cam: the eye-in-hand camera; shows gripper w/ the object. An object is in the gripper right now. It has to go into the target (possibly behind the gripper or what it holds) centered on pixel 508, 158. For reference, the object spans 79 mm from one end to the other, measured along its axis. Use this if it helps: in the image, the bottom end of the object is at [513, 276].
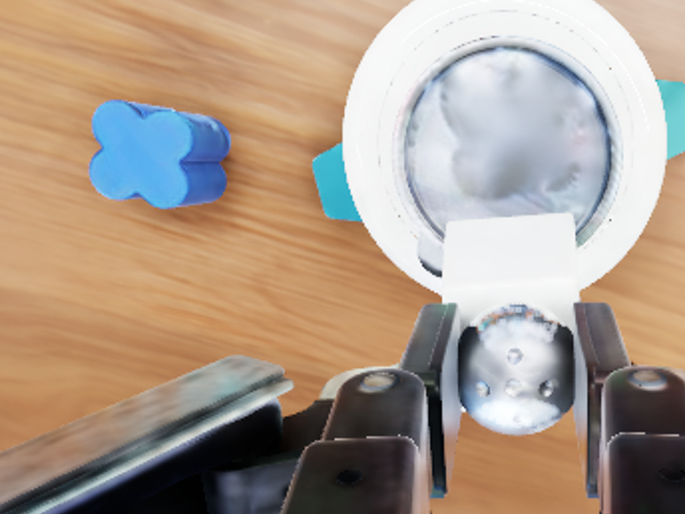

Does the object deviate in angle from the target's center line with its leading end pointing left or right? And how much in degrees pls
right, 1°

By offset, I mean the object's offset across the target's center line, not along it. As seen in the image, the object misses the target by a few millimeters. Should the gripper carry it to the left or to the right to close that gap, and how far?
To the left, 1.4 mm

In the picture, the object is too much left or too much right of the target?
Too much right

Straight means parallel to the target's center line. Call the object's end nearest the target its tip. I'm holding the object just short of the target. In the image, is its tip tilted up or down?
Up

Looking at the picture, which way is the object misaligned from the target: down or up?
Down

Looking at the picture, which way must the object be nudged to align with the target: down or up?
Up

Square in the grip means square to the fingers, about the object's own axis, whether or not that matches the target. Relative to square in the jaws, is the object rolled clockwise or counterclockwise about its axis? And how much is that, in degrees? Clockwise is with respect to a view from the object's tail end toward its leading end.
counterclockwise, 4°
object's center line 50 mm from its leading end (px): [516, 339]
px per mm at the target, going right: 3.6
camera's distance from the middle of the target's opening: 20.2 cm
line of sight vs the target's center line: 1°
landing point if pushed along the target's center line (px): [513, 275]
